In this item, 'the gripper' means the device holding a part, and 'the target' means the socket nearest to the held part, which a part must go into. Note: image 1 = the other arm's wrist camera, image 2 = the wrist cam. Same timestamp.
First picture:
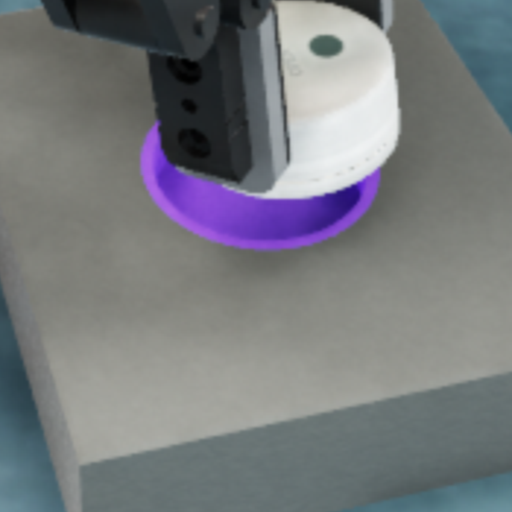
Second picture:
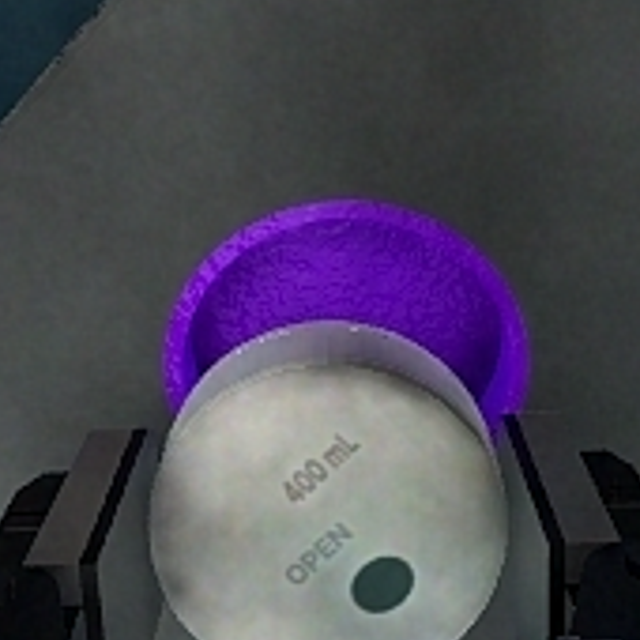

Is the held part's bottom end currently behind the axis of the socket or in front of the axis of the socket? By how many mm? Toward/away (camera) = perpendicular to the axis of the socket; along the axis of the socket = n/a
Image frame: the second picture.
7.5 mm behind
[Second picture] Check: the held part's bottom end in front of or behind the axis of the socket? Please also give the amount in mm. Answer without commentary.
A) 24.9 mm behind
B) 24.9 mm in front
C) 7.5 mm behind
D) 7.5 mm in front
C
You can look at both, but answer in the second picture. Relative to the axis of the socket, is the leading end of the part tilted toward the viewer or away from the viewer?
Away
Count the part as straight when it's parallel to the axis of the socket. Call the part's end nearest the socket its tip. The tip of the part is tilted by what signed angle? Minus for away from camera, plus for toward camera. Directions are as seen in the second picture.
-9.5°
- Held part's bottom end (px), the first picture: [291, 131]
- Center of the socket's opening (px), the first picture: [259, 162]
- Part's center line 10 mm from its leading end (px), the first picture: [287, 89]
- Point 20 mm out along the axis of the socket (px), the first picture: [264, 87]
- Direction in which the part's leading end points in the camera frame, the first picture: [0.16, 0.84, 0.52]
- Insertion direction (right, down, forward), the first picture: [0.03, 0.79, 0.61]
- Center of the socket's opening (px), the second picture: [347, 372]
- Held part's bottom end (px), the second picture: [329, 477]
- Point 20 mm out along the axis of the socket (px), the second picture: [347, 450]
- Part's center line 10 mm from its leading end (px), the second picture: [329, 509]
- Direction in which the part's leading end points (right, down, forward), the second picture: [-0.03, -0.28, 0.96]
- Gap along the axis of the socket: 13.7 mm
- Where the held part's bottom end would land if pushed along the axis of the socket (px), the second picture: [330, 422]
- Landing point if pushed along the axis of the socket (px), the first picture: [287, 183]
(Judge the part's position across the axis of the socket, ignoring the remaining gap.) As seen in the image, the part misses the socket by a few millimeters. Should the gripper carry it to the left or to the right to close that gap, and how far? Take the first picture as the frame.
To the left, 5.9 mm
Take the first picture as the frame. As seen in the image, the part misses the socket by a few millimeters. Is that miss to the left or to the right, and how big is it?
To the right, 5.9 mm
